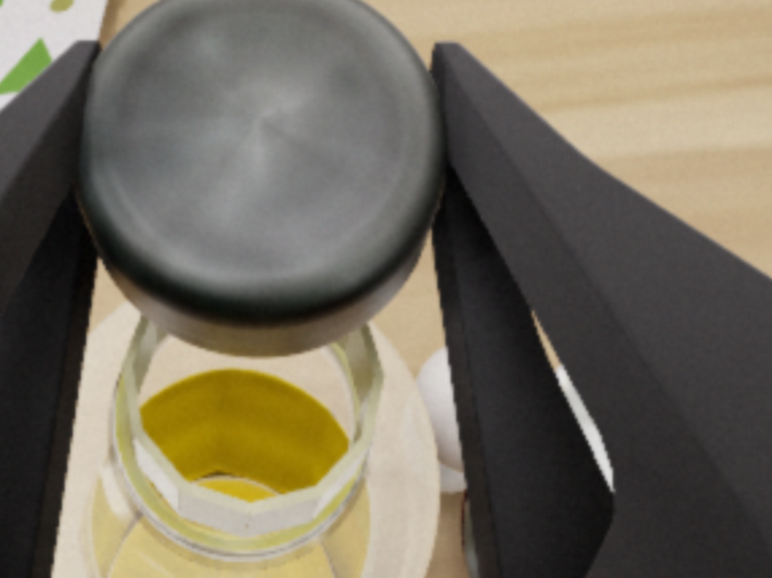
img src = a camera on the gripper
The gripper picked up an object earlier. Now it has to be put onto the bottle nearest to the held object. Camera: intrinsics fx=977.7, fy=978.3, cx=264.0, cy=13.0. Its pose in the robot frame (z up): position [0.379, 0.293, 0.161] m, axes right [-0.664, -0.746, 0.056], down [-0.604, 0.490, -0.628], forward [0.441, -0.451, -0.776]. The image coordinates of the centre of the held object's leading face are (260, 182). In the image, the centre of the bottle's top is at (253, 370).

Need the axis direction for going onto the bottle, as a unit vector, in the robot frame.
[0.00, 0.00, -1.00]
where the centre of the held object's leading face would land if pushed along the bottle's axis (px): (249, 282)
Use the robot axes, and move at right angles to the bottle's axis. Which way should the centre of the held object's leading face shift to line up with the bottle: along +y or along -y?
+y
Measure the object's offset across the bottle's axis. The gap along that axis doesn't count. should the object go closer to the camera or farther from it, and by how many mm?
closer to the camera, 13 mm
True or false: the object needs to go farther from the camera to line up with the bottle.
False
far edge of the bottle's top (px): (267, 249)
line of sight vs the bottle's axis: 19 degrees
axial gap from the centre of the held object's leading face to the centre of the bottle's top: 29 mm
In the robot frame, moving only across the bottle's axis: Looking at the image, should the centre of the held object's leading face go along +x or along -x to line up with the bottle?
-x
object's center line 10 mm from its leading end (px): (259, 148)
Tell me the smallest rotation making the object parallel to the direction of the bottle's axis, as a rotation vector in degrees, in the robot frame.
[8, 3, 0]
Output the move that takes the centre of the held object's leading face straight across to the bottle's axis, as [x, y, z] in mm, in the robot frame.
[-9.9, 8.0, 0.0]
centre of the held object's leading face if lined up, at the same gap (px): (265, 281)
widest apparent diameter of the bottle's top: 263 px
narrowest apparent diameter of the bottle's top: 256 px
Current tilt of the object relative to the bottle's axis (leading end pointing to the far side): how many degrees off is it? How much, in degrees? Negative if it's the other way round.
8
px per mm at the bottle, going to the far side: 7.3
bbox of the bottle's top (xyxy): [123, 250, 383, 511]
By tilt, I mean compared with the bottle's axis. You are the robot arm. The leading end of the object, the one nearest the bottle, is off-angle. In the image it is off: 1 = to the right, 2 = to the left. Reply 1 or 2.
1
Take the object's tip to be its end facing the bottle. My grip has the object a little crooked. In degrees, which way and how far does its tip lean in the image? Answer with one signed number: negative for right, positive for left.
-3°
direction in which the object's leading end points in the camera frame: [0.01, 0.52, 0.85]
